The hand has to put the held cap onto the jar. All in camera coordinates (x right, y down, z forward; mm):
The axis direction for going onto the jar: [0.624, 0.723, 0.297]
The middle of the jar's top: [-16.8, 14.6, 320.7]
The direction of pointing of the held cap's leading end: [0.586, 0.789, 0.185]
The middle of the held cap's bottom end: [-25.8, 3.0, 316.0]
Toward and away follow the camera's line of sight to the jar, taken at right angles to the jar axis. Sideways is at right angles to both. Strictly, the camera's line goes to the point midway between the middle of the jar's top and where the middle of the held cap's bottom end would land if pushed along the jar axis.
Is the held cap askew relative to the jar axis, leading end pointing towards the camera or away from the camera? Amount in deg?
6.2° towards
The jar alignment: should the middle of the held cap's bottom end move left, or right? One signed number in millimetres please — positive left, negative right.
+1
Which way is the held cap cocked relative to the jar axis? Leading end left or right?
left
